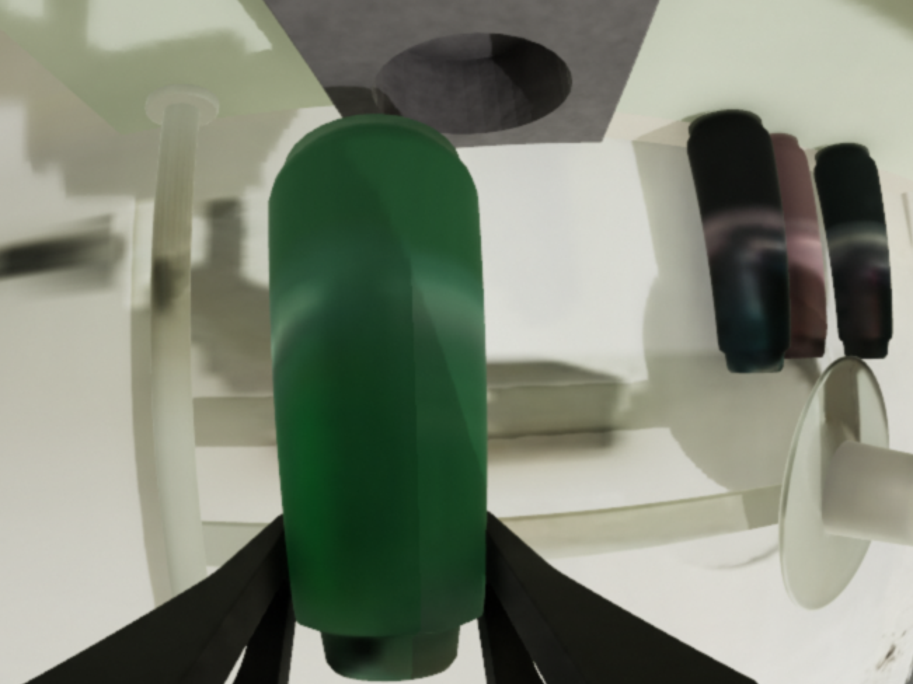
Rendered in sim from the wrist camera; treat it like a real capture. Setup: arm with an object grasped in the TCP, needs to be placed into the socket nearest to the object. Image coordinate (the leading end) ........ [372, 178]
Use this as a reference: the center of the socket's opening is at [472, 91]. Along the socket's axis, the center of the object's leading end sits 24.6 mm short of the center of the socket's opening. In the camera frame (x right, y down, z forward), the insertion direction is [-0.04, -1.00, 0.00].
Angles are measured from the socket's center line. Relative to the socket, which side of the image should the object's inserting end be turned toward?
Right

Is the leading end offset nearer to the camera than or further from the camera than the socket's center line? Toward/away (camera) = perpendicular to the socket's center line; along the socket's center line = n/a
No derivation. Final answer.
Further

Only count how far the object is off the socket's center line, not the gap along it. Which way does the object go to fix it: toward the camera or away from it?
Toward the camera, 3 mm.

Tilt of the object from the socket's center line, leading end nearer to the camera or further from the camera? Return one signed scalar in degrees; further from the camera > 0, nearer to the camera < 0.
+18

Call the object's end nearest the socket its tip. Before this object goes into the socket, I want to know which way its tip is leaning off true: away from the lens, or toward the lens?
Away from the lens

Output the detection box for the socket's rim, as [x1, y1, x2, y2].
[372, 32, 571, 134]

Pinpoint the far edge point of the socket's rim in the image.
[467, 134]

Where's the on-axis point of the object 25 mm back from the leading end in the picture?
[375, 254]

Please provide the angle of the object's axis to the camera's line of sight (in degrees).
50

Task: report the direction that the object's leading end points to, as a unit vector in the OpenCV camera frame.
[-0.04, -0.95, 0.32]

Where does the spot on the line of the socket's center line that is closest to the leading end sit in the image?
[480, 169]

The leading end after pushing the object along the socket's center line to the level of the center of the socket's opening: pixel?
[370, 101]
